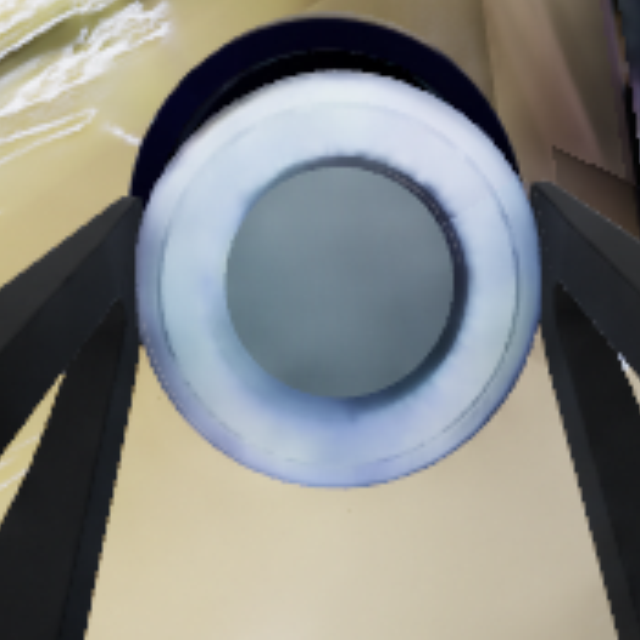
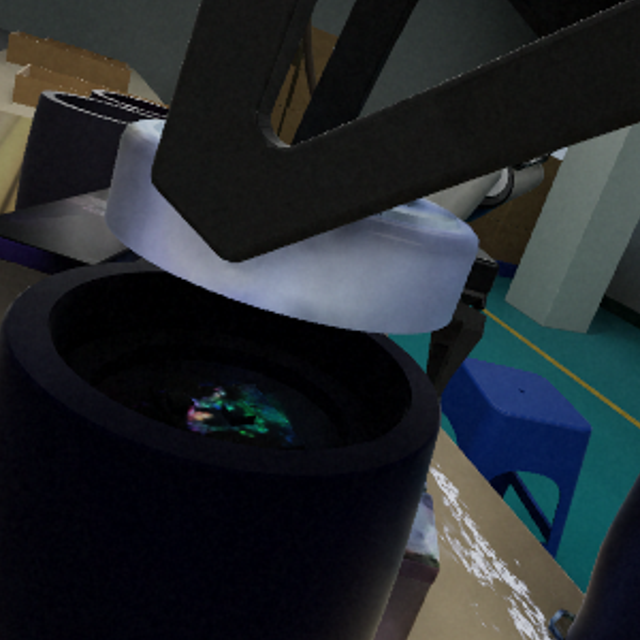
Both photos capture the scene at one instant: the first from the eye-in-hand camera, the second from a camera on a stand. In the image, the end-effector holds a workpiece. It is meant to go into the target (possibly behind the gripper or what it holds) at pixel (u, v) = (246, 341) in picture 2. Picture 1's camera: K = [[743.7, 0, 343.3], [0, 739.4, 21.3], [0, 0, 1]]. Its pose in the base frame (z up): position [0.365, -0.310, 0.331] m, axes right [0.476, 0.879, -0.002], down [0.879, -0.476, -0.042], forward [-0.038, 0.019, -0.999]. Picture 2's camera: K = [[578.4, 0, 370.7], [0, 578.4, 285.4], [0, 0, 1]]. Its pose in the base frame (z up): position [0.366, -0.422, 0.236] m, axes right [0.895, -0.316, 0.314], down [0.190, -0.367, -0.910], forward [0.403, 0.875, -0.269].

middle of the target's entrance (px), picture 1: [325, 216]
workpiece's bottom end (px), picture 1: [338, 254]
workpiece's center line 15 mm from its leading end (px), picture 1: [339, 283]
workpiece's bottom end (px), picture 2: [289, 255]
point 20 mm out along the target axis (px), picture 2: [276, 237]
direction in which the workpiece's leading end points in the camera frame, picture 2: [-0.32, 0.91, 0.25]
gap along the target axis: 17.0 mm
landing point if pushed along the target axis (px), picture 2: [264, 341]
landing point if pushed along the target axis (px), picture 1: [339, 229]

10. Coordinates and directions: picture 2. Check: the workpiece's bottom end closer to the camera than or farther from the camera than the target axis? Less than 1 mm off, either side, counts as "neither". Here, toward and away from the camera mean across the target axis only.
farther

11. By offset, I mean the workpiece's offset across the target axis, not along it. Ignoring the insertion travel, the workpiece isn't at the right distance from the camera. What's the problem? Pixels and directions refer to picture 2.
It's too far from the camera.

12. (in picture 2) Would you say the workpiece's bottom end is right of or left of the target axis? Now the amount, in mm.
right, 3.0 mm

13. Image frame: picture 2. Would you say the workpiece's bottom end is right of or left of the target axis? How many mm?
right, 3.0 mm

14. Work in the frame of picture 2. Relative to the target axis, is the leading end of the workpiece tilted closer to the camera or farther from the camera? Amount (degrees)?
closer, 1°
